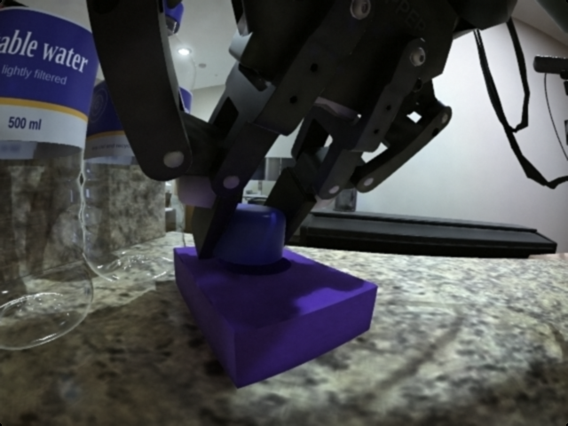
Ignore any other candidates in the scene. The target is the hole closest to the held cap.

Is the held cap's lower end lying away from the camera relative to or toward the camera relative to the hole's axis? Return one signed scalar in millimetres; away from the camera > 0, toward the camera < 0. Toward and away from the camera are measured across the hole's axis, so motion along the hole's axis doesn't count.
-0.6
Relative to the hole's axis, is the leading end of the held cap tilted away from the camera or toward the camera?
away
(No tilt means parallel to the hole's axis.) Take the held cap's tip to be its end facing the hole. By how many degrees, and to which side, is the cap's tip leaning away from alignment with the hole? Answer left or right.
3 degrees, left
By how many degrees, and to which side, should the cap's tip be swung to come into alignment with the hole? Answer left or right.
3 degrees, right
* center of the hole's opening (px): (254, 262)
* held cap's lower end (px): (247, 252)
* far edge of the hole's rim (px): (254, 252)
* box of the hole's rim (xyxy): [217, 252, 291, 275]
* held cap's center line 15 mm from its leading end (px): (249, 218)
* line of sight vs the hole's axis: 72 degrees
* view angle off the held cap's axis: 72 degrees
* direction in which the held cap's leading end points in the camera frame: [-0.11, 0.98, 0.14]
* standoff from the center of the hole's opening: 4.6 mm
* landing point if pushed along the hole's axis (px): (246, 262)
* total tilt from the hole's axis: 4 degrees
